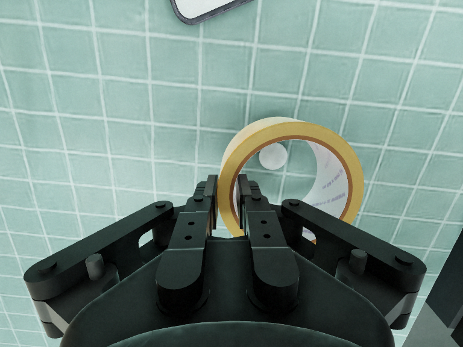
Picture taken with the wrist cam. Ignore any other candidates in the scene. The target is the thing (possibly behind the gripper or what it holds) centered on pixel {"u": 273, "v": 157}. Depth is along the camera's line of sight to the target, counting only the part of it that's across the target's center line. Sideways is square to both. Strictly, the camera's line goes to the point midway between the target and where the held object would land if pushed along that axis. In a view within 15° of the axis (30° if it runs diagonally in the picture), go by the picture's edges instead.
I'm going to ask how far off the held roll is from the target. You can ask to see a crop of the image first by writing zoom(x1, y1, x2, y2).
zoom(230, 80, 400, 250)
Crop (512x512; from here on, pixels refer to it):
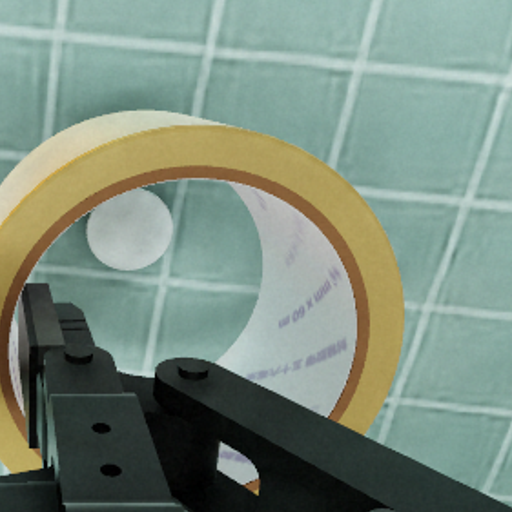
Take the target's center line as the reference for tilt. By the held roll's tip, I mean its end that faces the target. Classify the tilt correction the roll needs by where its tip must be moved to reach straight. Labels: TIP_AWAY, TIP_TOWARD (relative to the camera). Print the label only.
TIP_TOWARD
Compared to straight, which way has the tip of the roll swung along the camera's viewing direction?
Away from the camera
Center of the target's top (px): [130, 232]
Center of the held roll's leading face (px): [134, 277]
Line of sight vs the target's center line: 20°
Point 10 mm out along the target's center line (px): [135, 242]
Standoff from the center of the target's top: 34 mm
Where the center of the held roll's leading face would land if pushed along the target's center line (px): [119, 239]
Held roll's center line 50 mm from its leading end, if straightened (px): [167, 362]
